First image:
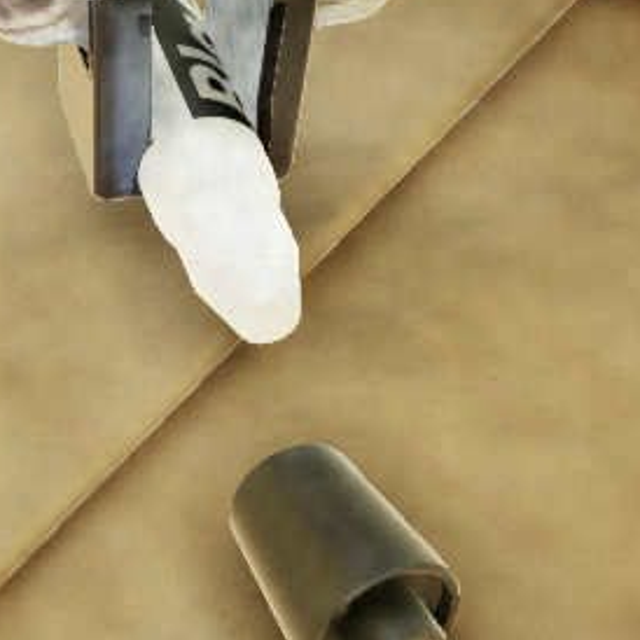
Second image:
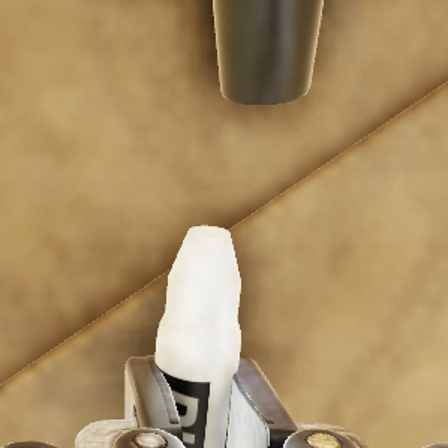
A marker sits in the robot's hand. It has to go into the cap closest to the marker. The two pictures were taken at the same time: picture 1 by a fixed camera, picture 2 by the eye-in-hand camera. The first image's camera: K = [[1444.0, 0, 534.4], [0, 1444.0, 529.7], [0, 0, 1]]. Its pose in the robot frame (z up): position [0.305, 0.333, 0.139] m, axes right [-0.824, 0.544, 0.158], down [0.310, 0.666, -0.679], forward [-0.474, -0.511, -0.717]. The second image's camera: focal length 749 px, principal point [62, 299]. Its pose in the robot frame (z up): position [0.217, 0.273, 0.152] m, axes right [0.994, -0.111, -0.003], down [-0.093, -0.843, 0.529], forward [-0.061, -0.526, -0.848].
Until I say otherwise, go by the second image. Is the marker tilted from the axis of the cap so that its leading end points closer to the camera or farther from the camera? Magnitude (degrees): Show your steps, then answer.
Leading end at [209, 232]
30 mm back along its center line: [195, 367]
If it were straight, that would be at [210, 355]
The difference has a component of 15.5 px closer to the camera
At about 2.87 px/mm, that's 15.5 / 2.87 = 5.4 mm
Its rear end leans asin(5.4 / 30) = 10° that way, so its leading end points farther from the camera
Answer: farther, 10°
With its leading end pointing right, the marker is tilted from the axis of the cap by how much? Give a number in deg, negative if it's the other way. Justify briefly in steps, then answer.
Leading end at [209, 232]
30 mm back along its center line: [195, 367]
If it were straight, that would be at [210, 355]
The difference has a component of 13.4 px left
At about 4.76 px/mm, that's 13.4 / 4.76 = 2.8 mm
Its rear end leans asin(2.8 / 30) = 5° that way, so its leading end points right
Answer: 5
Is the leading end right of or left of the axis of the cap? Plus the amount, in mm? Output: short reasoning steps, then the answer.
Leading end at [209, 232], cap at [264, 89]
Gap along the axis ≈ 26.1 mm
Pushed straight in, it lands at [208, 100]
Its miss has a component of 56.6 px left
Scale that way ≈ 5.79 px/mm
Offset = 56.6 / 5.79 = 9.8 mm
Answer: left, 9.8 mm
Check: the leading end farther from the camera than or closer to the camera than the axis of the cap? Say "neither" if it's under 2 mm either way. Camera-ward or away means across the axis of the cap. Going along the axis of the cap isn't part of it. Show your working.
The second image: leading end at [209, 232], cap at [264, 89]
The first image: leading end at [270, 321], cap at [289, 494]
Let g be the gap along the axis, d the offset away from the second image's camera, and s the offset to the right in the second image
s ≈ -9.8 mm
In the second image it looks 26.4 mm out along the axis: 0.95 g - 0.31 d - 0.01 s = 26.4
In the first image it looks 10.6 mm across the axis (right is positive): -0.59 d - 0.8 s = 10.6
Solving: g = 26.2 mm, d = -4.7 mm
Answer: closer
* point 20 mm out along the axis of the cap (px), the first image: [214, 388]
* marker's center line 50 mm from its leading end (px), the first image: [156, 65]
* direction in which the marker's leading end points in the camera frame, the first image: [0.41, 0.79, -0.45]
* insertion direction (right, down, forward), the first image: [0.55, 0.66, -0.52]
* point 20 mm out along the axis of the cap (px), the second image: [261, 192]
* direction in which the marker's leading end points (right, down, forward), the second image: [0.02, -0.92, -0.40]
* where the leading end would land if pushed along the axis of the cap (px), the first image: [370, 452]
